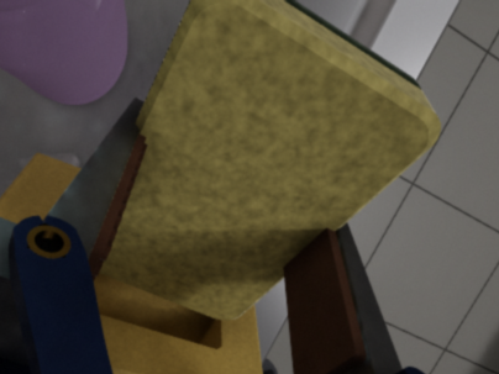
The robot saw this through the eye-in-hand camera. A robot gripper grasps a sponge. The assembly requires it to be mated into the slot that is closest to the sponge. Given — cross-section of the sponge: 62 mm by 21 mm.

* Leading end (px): (160, 275)
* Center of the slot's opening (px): (143, 303)
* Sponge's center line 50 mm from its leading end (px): (228, 184)
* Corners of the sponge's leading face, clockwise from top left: (96, 226), (228, 283), (225, 325), (78, 267)
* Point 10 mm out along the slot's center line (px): (152, 285)
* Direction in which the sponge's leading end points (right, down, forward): [-0.45, 0.59, 0.67]
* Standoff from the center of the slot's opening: 10 mm
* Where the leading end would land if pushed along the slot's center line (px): (151, 293)
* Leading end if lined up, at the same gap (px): (152, 285)
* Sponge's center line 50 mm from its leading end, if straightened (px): (216, 162)

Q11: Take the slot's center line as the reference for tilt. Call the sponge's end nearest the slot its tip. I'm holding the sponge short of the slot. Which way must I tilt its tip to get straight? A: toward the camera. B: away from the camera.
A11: A

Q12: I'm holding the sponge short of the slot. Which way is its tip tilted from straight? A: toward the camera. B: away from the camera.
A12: B

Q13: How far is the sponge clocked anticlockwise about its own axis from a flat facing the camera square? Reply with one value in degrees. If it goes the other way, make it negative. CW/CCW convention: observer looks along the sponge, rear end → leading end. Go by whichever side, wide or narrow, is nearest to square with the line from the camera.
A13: 18

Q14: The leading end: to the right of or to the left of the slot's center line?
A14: Right

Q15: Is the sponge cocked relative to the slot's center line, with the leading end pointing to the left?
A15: Yes

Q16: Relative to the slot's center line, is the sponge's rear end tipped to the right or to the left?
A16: Right

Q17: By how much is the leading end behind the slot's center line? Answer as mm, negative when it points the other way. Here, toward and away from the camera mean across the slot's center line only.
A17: 6

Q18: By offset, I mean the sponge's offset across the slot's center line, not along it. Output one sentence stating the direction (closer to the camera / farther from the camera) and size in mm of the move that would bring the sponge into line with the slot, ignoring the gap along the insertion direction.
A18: Move it 6 mm closer to the camera.

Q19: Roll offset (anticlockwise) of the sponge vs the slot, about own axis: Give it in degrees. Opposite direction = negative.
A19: -1
